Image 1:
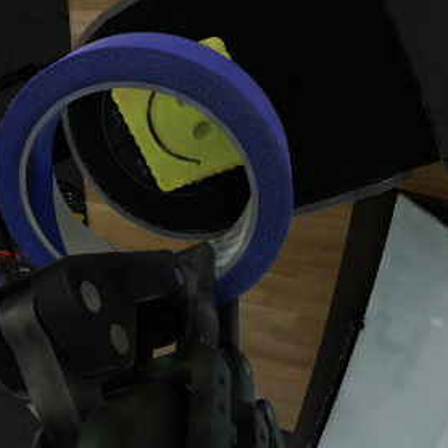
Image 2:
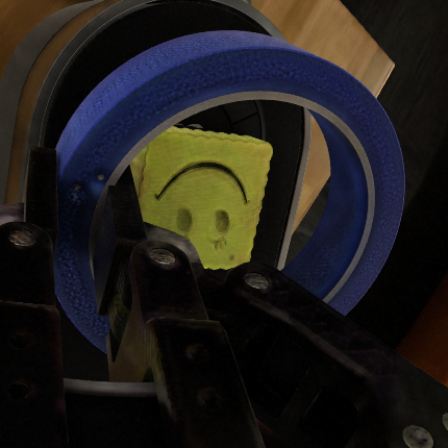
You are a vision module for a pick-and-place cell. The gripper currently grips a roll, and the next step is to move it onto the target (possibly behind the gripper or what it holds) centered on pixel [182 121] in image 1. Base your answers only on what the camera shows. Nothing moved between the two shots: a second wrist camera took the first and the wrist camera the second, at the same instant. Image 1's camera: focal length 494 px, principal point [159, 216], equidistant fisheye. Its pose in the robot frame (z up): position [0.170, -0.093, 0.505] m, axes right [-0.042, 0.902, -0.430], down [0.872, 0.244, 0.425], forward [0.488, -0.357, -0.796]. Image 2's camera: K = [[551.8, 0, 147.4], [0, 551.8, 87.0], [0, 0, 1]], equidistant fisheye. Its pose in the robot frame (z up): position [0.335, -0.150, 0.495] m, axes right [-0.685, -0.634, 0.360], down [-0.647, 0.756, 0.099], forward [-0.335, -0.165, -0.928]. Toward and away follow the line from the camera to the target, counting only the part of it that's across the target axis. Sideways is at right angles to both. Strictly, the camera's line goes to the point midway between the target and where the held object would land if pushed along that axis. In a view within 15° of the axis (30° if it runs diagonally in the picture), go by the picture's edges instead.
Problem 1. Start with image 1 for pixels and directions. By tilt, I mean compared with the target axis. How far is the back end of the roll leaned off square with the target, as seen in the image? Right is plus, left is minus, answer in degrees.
14°
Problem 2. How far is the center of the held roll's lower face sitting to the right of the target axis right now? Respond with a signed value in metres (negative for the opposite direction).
-0.003
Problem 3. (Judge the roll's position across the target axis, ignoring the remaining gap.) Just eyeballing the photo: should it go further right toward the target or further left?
It should go further right.
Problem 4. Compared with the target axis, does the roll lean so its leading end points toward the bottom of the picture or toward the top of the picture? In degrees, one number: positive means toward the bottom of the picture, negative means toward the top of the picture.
-3
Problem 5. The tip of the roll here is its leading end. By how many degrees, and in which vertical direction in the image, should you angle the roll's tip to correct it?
3° down
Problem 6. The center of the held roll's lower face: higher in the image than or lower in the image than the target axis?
lower
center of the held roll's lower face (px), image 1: [148, 170]
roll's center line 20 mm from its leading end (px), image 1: [136, 195]
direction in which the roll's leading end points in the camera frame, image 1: [0.20, -0.50, 0.84]
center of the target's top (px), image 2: [203, 205]
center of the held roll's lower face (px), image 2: [217, 199]
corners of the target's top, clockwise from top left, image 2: [148, 127], [276, 142], [249, 270], [123, 270]
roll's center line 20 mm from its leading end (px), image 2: [237, 231]
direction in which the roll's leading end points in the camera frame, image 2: [-0.17, -0.26, 0.95]
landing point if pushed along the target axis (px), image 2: [183, 179]
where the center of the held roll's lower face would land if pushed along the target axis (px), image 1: [175, 149]
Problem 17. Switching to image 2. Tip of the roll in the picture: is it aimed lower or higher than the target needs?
higher
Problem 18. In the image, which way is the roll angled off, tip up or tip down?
Tip up
